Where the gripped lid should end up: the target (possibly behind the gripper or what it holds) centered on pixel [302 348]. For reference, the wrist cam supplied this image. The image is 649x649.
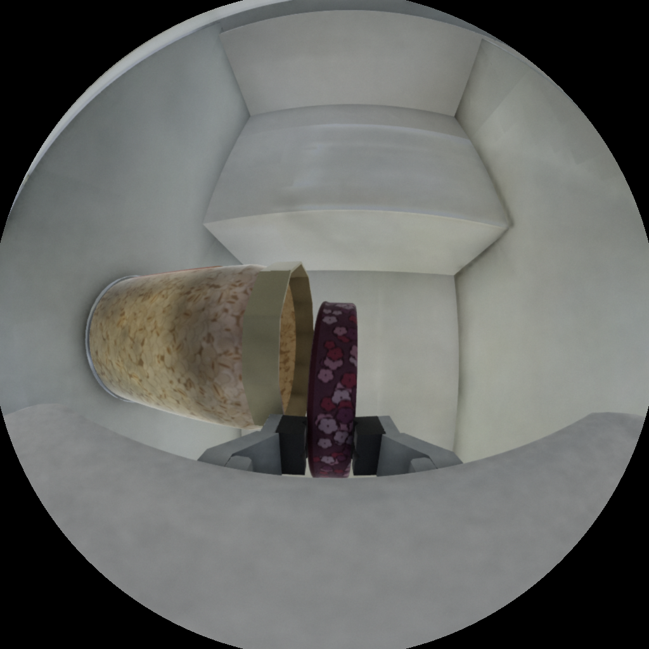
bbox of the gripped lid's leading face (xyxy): [305, 301, 328, 478]
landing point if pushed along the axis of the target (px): (304, 389)
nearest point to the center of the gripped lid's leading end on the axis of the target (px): (320, 349)
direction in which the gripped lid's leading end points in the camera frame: [-0.99, -0.03, 0.10]
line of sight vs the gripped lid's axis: 84°
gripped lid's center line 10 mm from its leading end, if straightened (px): (338, 390)

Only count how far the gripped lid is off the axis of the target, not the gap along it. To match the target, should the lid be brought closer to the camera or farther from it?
Closer

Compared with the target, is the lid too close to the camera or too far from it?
Too far

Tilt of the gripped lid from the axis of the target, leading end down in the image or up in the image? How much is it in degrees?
0°
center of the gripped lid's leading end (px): (321, 390)
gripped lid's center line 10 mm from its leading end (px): (338, 390)
